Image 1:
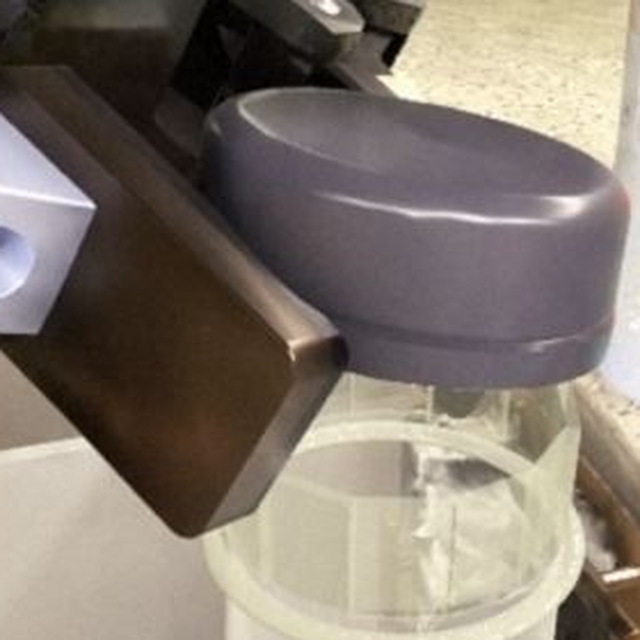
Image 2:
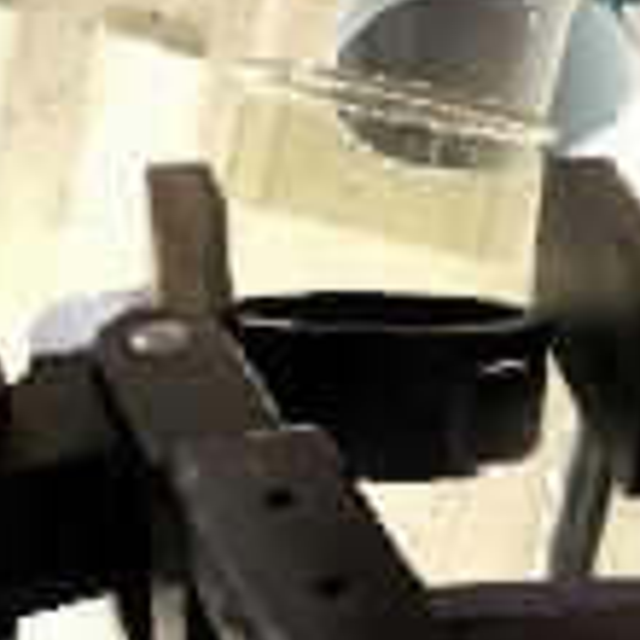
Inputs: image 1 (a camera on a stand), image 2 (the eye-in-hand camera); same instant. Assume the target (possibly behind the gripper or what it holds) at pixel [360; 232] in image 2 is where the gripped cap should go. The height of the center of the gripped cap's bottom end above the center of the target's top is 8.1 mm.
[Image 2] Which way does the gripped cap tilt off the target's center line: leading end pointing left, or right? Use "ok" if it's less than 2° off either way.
left

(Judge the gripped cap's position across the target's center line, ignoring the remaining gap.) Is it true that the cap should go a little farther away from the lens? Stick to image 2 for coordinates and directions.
Yes

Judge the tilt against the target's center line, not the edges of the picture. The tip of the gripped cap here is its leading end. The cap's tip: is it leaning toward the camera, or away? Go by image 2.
toward

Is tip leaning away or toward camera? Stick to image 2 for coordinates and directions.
toward

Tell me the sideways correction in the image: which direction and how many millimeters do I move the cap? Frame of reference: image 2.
Left, 3.4 mm

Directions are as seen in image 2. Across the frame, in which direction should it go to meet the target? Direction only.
left

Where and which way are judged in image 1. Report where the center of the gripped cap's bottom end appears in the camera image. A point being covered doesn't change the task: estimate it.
(396, 304)

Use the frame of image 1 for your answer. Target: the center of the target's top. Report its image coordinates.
(397, 399)

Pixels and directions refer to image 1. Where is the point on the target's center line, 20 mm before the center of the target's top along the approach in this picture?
(405, 206)

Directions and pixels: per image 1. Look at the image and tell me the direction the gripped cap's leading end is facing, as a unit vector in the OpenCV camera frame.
[-0.19, 0.90, 0.39]

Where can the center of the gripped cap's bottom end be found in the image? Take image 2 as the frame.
(373, 308)

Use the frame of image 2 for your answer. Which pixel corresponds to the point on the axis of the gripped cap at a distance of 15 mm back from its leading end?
(372, 440)

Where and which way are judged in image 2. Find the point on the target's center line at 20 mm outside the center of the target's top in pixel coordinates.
(321, 401)

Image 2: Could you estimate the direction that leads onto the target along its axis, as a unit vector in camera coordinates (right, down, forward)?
[0.23, -0.97, 0.01]

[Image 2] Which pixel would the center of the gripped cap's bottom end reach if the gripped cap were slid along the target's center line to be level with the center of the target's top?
(389, 239)

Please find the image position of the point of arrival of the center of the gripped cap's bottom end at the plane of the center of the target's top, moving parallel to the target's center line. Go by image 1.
(393, 377)

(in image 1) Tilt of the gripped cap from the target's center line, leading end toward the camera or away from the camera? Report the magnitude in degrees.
toward, 10°

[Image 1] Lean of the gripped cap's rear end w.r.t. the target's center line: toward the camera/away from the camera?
away
